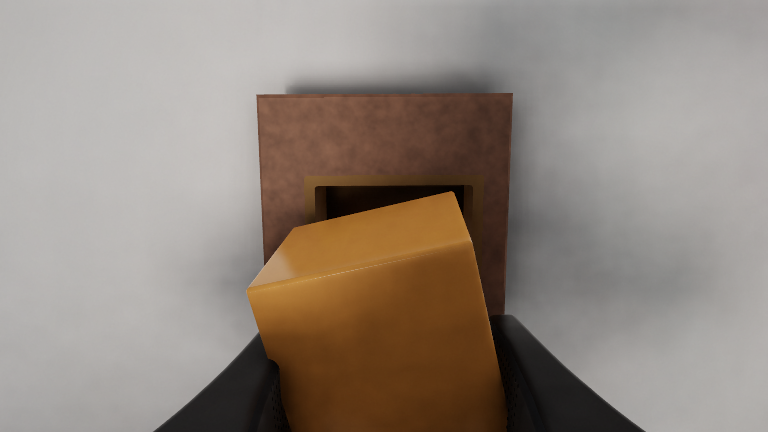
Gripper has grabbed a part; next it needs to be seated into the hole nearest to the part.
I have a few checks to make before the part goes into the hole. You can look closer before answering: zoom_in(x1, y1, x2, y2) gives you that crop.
zoom_in(230, 92, 570, 432)
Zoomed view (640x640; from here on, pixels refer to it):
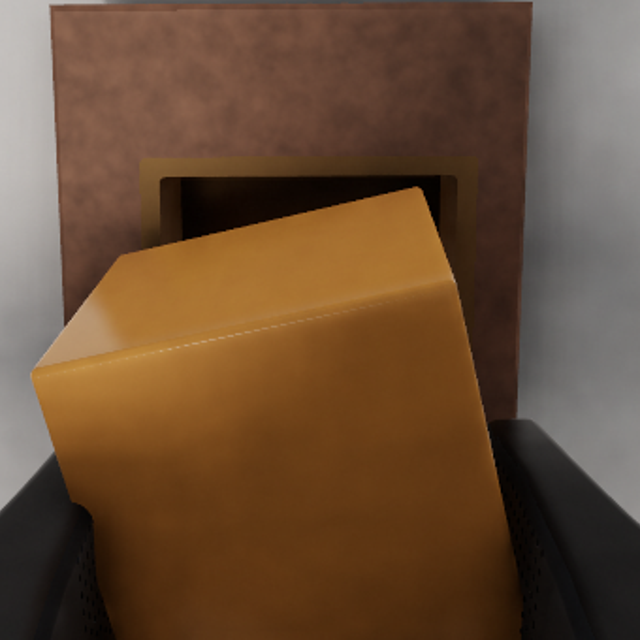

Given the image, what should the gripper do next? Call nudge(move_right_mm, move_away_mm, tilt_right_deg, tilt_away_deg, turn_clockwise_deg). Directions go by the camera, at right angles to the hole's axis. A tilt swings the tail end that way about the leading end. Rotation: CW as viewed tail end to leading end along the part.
nudge(0.3, -3.3, 0, -4, 13)

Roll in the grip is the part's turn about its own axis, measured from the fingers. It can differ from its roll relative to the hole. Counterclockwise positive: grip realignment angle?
-14°

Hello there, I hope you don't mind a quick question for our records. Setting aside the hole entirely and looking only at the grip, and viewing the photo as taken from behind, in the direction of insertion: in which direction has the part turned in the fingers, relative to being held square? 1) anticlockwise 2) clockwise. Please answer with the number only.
1
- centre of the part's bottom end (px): [302, 363]
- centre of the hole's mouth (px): [307, 320]
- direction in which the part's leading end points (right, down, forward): [0.05, -0.25, 0.97]
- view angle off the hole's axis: 15 deg
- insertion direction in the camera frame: [0.04, -0.18, 0.98]
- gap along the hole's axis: 9.4 mm
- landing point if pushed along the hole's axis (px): [303, 342]
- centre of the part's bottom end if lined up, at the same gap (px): [306, 339]
